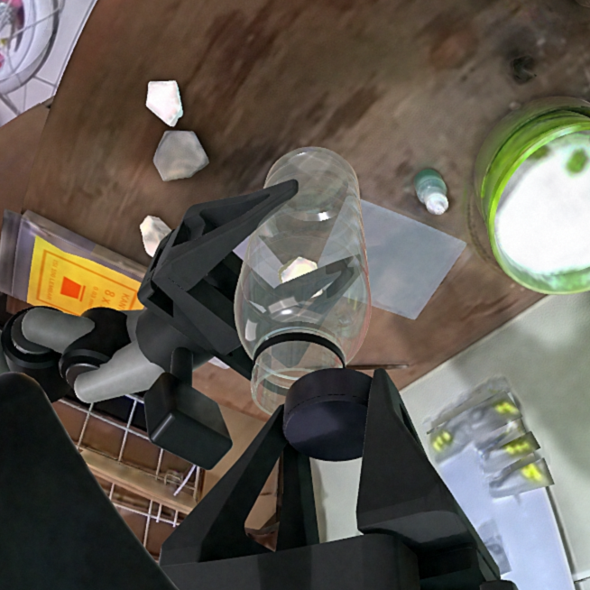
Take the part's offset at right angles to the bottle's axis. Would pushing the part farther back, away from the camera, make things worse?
No
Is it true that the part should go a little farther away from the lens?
Yes
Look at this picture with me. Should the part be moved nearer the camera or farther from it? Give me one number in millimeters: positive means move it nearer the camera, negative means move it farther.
-4.7 mm
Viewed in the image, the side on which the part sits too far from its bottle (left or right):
Right
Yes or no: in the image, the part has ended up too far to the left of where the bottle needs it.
No
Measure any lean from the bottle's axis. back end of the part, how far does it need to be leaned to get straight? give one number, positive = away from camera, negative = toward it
+7.1°
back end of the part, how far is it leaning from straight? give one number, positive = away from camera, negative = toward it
-7.1°
